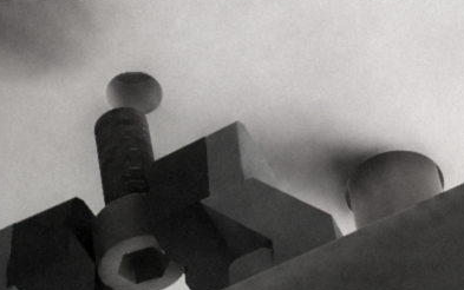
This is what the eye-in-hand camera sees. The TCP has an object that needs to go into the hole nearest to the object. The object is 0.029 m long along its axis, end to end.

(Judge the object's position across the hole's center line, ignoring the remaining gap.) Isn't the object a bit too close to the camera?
Yes

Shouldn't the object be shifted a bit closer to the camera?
No

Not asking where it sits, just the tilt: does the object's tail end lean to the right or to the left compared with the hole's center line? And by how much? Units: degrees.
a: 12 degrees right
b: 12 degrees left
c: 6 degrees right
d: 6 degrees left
c

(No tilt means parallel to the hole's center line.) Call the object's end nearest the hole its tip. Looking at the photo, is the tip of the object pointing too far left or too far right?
It's pointing too far left.

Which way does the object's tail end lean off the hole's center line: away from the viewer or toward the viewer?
Away

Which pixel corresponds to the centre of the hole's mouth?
(133, 94)

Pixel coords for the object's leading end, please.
(120, 125)

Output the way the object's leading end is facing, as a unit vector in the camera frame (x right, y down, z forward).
[-0.21, -0.68, 0.70]

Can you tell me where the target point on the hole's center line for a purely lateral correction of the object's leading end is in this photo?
(134, 144)

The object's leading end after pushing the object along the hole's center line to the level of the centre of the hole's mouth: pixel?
(120, 75)
